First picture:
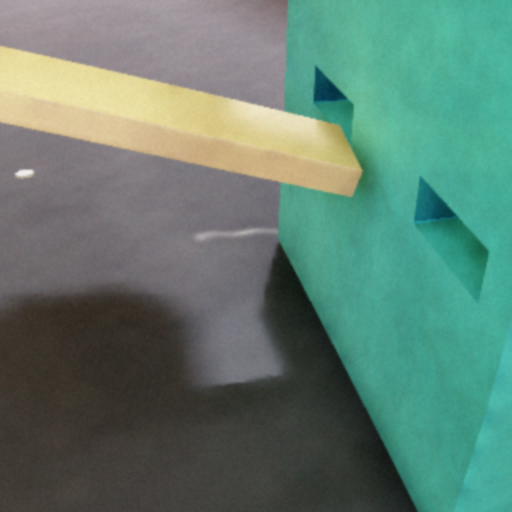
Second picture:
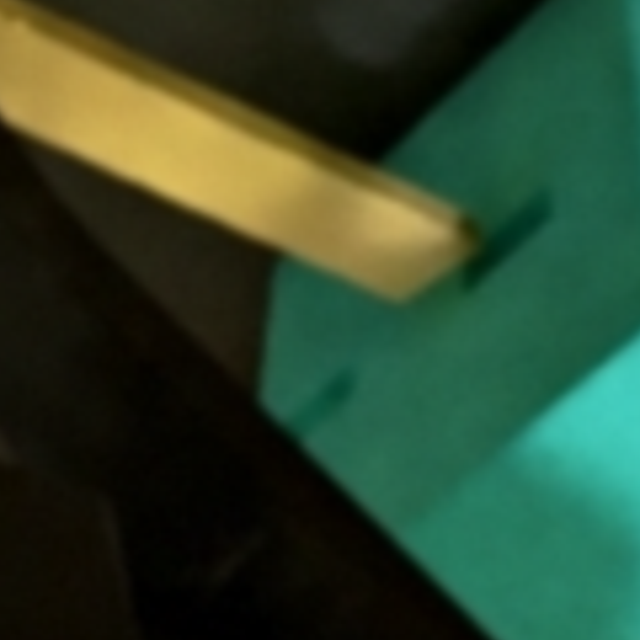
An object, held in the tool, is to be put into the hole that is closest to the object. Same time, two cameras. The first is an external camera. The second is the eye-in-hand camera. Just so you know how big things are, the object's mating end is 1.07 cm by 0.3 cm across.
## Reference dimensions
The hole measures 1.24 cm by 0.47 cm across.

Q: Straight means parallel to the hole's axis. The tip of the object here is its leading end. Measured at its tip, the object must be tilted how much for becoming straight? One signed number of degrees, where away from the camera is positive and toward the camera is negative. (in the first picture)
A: -4°

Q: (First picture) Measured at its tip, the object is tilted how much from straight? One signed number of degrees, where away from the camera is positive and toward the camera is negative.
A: +4°

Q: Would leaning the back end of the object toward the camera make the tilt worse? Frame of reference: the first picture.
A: Yes

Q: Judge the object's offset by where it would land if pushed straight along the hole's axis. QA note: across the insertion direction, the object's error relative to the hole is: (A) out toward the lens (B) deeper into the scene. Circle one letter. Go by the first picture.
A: A

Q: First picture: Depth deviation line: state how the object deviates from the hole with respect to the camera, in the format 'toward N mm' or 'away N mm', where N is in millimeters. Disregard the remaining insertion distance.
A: toward 6.1 mm

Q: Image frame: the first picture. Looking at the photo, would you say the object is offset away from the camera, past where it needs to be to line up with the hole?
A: No

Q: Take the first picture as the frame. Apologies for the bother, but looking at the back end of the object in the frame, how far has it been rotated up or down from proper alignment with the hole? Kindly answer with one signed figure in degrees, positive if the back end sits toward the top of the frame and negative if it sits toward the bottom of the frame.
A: +17°

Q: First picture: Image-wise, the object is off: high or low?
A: Low

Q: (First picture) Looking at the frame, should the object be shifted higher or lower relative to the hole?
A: Higher

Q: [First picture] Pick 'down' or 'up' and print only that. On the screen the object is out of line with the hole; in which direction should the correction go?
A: up
